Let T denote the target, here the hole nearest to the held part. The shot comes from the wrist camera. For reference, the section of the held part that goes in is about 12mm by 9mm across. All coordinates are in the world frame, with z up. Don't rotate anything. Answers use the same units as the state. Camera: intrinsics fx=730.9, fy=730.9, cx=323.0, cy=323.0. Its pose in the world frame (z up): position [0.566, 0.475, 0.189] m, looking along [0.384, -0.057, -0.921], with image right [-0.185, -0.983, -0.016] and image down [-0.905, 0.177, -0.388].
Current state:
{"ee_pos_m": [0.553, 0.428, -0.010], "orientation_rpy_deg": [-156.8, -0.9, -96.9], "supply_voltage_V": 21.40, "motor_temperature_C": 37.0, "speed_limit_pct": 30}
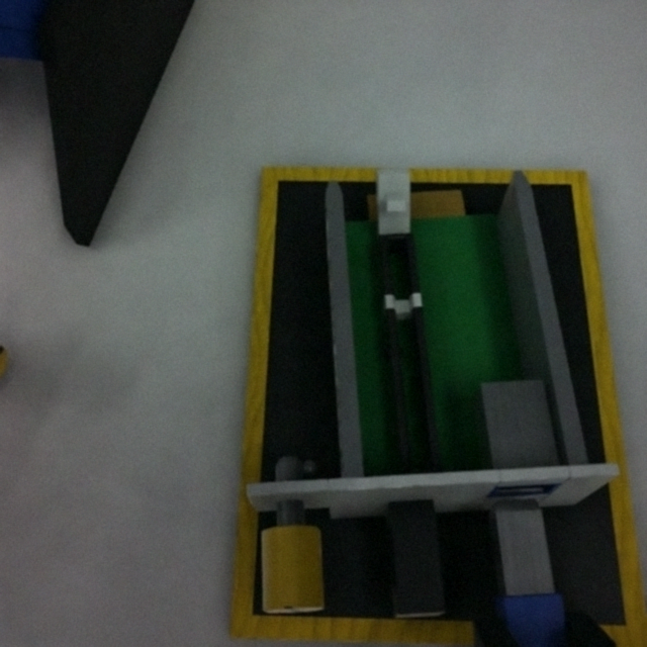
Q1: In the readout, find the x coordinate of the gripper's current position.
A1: 0.553 m
